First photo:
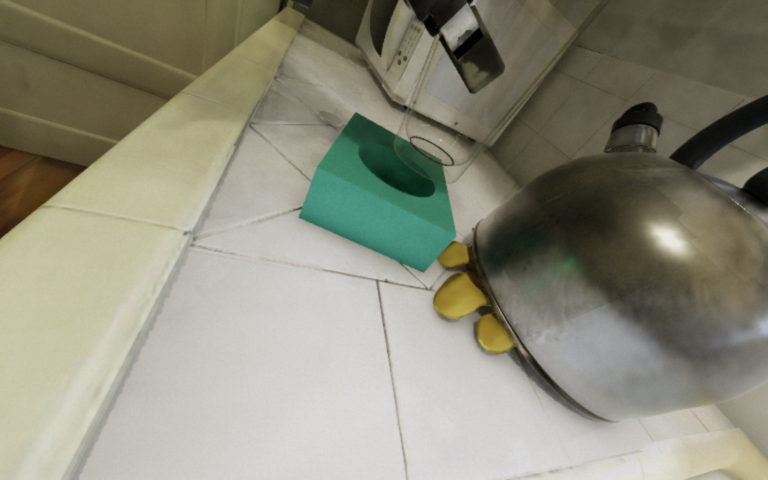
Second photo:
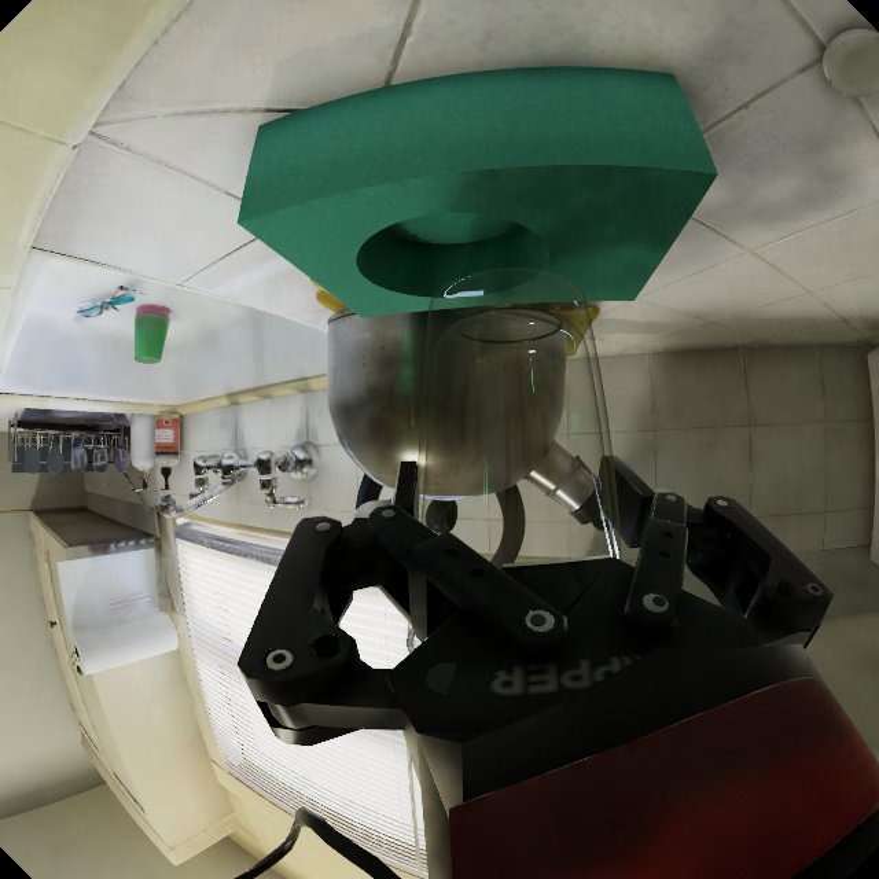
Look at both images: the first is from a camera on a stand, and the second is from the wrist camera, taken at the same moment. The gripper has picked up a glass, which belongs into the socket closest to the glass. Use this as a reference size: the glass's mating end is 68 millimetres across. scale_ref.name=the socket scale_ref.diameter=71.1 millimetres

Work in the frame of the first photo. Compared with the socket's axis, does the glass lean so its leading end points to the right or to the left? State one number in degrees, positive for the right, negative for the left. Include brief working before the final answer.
Leading end at x=424, y=163
50 mm back along its center line: x=458, y=107
If it were straight, that would be at x=459, y=108
The difference has a component of 2.0 px to the left
At about 1.31 px/mm, that's 2.0 / 1.31 = 1.5 mm
Its rear end leans asin(1.5 / 50) = 2° that way, so its leading end points to the right
So: 2
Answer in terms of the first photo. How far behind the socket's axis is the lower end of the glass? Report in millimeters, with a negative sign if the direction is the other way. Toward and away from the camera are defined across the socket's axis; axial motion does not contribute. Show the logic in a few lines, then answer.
The first photo: leading end at x=424, y=163, socket at x=398, y=168
The second photo: leading end at x=506, y=298, socket at x=452, y=263
Let g be the gap along the axis, d the offset away from the first photo's camera, and s the offset to the right in the first photo
s ≈ 16.7 mm
In the first photo it looks 15.3 mm out along the axis: 0.93 g + 0.37 d - 0.01 s = 15.3
In the second photo it looks 21.5 mm across the axis (right is positive): 1.0 d - 0.05 s = 21.5
Solving: g = 7.7 mm, d = 22.3 mm
So: 22.3
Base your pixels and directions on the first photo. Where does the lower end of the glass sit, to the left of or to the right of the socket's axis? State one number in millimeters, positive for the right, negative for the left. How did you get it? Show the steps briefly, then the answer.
Leading end at x=424, y=163, socket at x=398, y=168
Gap along the axis ≈ 7.9 mm
Pushed straight in, it lands at x=419, y=171
Its miss has a component of 19.5 px to the right
Scale that way ≈ 1.17 px/mm
Offset = 19.5 / 1.17 = 16.7 mm
So: 16.7
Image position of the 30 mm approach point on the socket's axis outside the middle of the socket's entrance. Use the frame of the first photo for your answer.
x=417, y=135
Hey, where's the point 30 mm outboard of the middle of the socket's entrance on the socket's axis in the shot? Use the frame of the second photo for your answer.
x=455, y=339
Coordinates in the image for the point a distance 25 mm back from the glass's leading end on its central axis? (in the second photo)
x=510, y=357
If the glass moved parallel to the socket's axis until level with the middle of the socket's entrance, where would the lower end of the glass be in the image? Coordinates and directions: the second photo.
x=505, y=281
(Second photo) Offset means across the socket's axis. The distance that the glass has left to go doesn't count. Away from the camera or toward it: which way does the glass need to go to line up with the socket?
toward
